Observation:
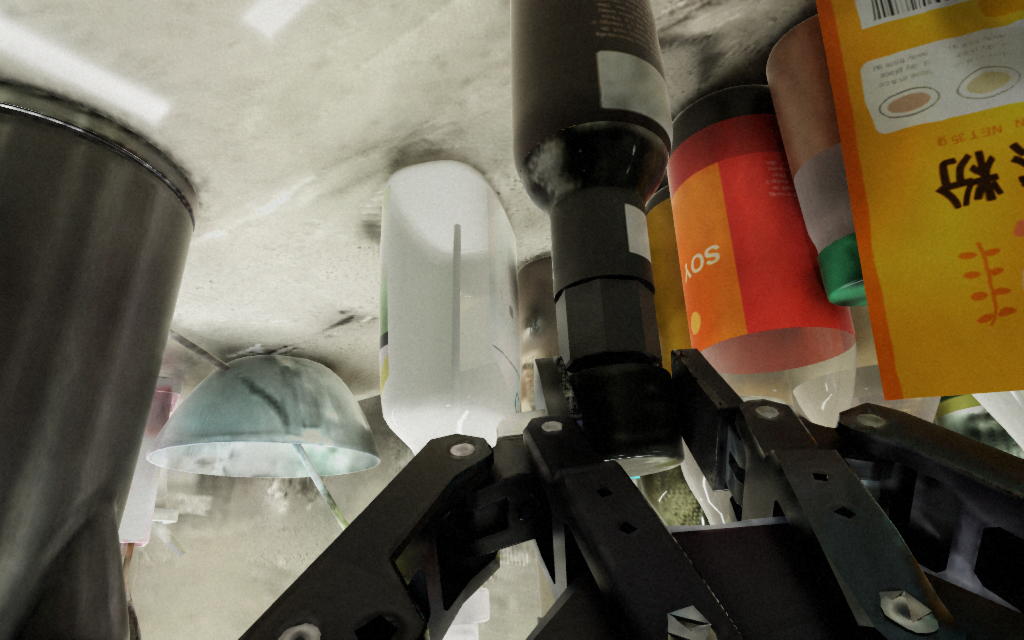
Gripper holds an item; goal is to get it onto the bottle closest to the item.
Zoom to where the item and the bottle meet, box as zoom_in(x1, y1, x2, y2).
zoom_in(510, 300, 700, 490)
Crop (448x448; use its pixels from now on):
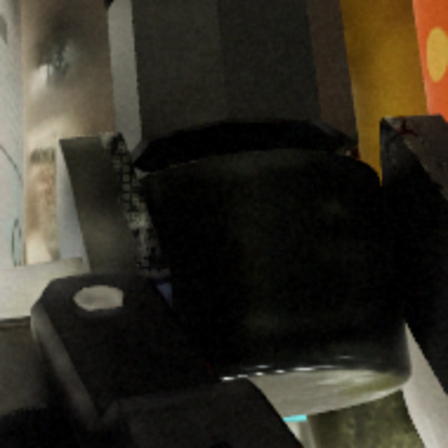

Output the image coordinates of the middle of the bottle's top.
x=236, y=154

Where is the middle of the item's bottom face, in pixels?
x=240, y=195

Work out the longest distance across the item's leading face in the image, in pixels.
276

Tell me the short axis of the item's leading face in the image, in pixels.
80

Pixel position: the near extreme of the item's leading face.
x=235, y=151

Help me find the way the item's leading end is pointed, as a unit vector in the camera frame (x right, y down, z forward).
[-0.08, -0.91, 0.40]

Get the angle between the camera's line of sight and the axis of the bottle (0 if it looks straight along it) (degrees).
73

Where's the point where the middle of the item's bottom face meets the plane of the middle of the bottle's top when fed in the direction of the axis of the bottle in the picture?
x=236, y=163

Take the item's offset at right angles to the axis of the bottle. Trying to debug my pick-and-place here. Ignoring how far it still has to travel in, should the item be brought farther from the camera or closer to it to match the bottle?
Closer

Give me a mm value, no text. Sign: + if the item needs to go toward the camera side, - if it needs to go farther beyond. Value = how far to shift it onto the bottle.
3.7

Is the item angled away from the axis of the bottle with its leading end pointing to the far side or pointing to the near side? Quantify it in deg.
1 degree to the far side

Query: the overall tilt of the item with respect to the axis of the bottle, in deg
3

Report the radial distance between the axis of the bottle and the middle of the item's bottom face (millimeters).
3.7
